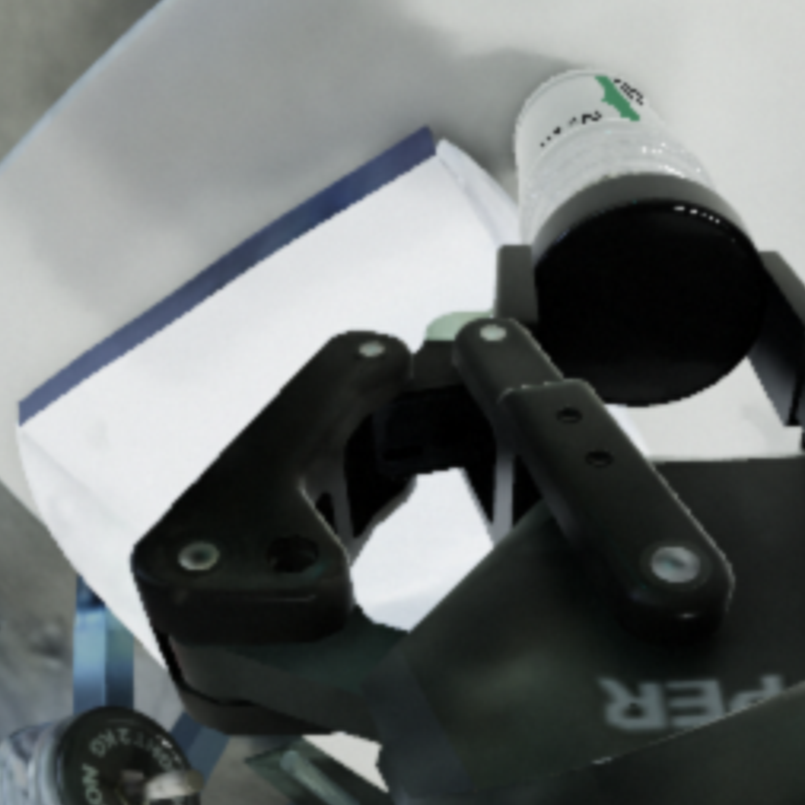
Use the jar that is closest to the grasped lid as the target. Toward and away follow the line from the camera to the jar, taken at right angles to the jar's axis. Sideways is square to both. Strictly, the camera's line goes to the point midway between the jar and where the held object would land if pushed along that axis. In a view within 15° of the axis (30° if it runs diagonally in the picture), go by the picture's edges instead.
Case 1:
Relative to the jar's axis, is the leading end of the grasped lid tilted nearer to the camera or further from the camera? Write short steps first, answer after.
If it were straight, the grasped lid would be seen about 26° from end-on
It's seen about 32° from end-on
Its tail end leans 32 - 26 = 6° further from the camera, so its leading end points nearer to the camera
Final answer: Nearer
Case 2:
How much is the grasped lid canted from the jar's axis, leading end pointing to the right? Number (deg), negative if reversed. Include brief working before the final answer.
Leading end at x=641, y=280
10 mm back along its center line: x=647, y=305
If it were straight, that would be at x=649, y=300
The difference has a component of 3.8 px to the left
At about 4.97 px/mm, that's 3.8 / 4.97 = 0.8 mm
Its tail end leans asin(0.8 / 10) = 5° that way, so its leading end points to the right
Final answer: 5
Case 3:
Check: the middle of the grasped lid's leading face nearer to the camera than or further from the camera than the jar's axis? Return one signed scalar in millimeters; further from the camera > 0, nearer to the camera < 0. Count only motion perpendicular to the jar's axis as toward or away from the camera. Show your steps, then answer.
Leading end at x=641, y=280, jar at x=632, y=253
Gap along the axis ≈ 4.3 mm
Pushed straight on, it lands at x=638, y=271
Its miss has a component of 18.9 px further from the camera
Scale that way ≈ 4.21 px/mm
Offset = 18.9 / 4.21 = 4.5 mm
Final answer: 4.5
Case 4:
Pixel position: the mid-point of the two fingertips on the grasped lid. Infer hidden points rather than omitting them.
x=635, y=284
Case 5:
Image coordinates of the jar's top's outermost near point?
x=596, y=164
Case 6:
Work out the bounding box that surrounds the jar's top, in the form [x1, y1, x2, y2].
[532, 157, 728, 341]
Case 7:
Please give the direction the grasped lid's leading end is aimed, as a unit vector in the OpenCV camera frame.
[0.02, -0.49, 0.87]
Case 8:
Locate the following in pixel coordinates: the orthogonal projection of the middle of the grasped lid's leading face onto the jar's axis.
x=635, y=261
